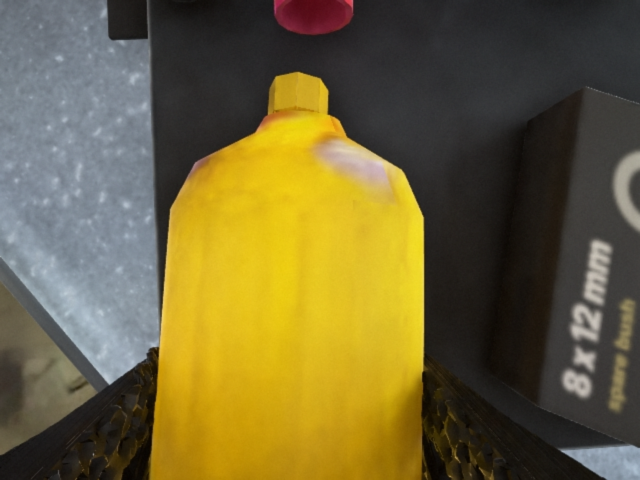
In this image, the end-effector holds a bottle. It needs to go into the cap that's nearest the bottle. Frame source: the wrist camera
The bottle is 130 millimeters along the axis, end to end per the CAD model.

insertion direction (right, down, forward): [-0.01, -1.00, -0.05]
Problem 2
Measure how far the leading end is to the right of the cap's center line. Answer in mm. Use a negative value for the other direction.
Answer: -4.0
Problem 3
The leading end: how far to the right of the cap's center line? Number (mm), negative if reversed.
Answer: -4.0
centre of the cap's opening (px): (313, 15)
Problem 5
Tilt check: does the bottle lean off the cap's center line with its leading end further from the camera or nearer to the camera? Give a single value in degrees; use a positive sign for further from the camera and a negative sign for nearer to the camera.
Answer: 12
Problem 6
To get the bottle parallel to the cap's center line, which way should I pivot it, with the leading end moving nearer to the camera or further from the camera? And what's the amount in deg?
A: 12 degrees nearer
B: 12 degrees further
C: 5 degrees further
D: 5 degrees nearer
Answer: A
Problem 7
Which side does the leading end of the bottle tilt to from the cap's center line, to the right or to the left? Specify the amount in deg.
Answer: right, 3 degrees
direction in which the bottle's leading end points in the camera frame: [0.04, -0.99, 0.16]
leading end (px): (298, 89)
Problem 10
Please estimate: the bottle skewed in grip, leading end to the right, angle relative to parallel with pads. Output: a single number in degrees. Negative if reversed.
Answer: 2
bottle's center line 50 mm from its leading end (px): (289, 280)
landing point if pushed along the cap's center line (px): (298, 20)
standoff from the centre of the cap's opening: 17.7 mm
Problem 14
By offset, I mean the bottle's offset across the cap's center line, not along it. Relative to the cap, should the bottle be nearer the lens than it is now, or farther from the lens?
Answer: Nearer
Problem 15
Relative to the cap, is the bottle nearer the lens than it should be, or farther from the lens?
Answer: Farther
